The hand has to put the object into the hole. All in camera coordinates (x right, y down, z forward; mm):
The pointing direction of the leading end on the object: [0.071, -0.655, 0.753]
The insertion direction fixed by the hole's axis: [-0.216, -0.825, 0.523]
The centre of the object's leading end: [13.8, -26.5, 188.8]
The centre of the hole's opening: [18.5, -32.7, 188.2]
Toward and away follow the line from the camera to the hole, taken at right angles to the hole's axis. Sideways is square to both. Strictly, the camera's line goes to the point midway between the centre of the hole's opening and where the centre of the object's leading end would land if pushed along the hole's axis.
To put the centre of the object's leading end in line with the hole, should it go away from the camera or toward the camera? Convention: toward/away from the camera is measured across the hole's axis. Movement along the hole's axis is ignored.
Toward

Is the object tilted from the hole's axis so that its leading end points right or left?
Right

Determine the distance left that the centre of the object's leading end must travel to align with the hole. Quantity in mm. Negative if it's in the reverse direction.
-6.5

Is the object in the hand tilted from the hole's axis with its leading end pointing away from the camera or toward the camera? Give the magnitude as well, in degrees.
Away, 21°
